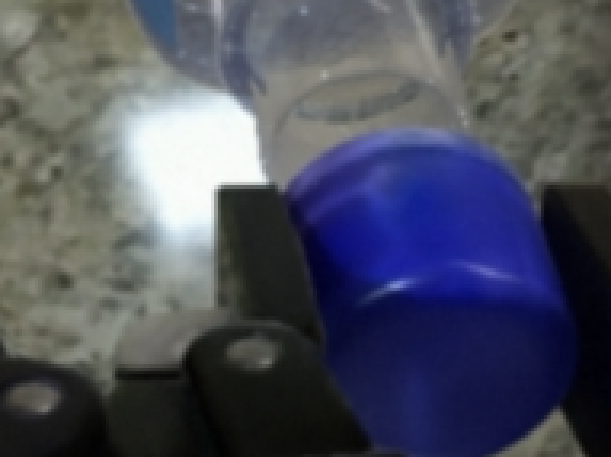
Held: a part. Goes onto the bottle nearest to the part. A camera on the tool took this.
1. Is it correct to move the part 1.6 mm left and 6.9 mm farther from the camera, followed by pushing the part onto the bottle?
Not yet. That move goes the wrong way. Tilt the part's tail end 6° farther from the camera, pivoting on its leading end. Shift the part 1.6 mm left and 6.9 mm closer to the camera. Then guide it straight on.
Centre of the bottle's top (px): (367, 147)
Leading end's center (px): (399, 233)
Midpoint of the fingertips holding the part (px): (399, 261)
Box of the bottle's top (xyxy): [260, 63, 475, 224]
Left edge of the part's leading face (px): (269, 261)
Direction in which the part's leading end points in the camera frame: [-0.04, -0.53, 0.84]
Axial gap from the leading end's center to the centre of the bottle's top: 7.9 mm
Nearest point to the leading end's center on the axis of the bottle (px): (377, 194)
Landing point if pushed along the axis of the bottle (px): (389, 186)
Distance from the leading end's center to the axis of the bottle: 7.1 mm
